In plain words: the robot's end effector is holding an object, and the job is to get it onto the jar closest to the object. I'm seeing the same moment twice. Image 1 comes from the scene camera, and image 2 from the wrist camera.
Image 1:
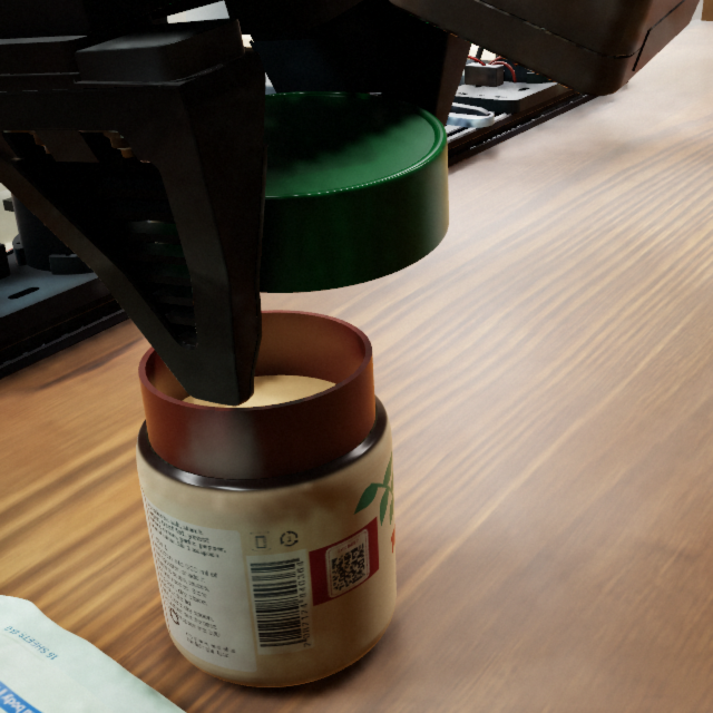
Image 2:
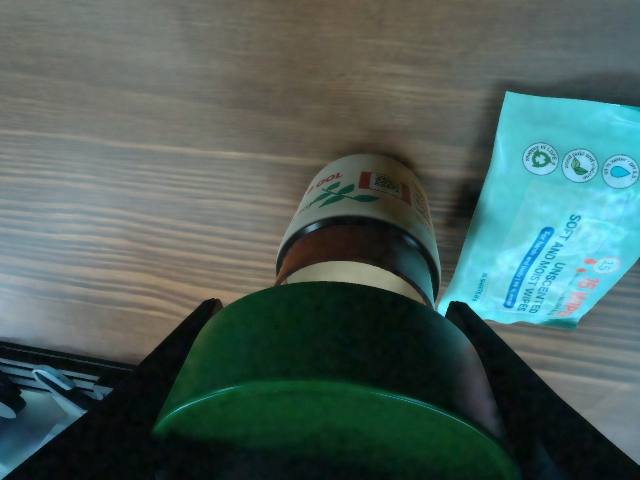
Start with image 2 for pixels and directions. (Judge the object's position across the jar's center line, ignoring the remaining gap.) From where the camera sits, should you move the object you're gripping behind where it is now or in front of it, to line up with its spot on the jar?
Behind
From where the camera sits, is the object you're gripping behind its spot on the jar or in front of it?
In front
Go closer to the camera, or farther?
Farther.
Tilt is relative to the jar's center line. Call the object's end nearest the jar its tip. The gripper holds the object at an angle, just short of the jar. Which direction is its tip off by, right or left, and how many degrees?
Left, 5 degrees
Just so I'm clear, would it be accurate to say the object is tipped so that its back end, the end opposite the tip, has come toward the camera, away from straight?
Yes
